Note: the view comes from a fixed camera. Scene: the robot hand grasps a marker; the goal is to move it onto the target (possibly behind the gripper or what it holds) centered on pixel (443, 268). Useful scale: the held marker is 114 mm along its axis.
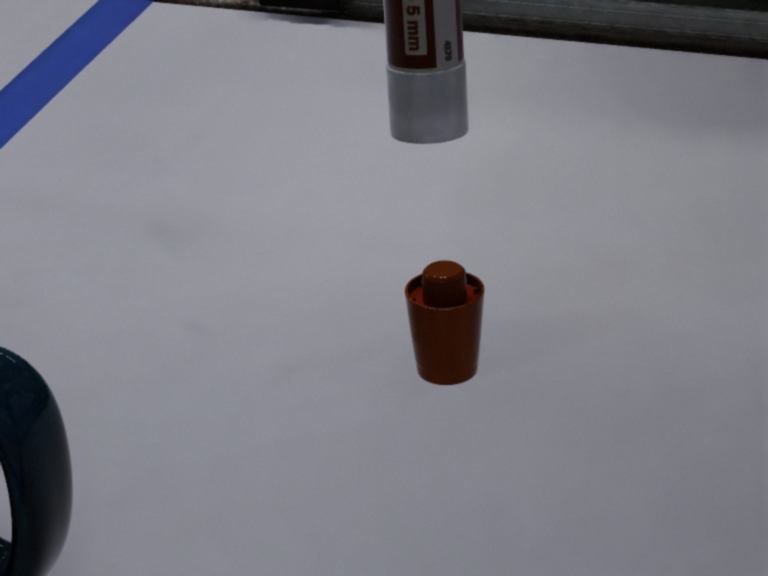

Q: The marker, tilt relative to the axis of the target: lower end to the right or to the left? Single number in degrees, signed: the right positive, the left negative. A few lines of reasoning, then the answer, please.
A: Lower end at [429, 132]
20 mm back along its center line: [424, 47]
If it were straight, that would be at [426, 52]
The difference has a component of 1.7 px to the left
At about 4.46 px/mm, that's 1.7 / 4.46 = 0.4 mm
Its upper end leans asin(0.4 / 20) = 1° that way, so its lower end points to the right
Final answer: 1
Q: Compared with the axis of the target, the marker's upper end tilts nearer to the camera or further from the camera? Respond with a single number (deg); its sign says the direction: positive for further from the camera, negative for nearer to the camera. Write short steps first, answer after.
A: If it were straight, the marker would be seen about 64° from end-on
It's seen about 72° from end-on
Its upper end leans 72 - 64 = 8° further from the camera, so its lower end points nearer to the camera
Final answer: 8
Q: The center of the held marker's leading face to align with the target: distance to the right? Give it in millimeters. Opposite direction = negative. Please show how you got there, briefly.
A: Lower end at [429, 132], target at [443, 268]
Gap along the axis ≈ 36.1 mm
Pushed straight on, it lands at [435, 270]
Its miss has a component of 8.8 px to the left
Scale that way ≈ 4.25 px/mm
Offset = 8.8 / 4.25 = 2.1 mm
Final answer: 2.1
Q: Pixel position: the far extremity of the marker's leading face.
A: [429, 120]
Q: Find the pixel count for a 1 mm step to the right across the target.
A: 4.3
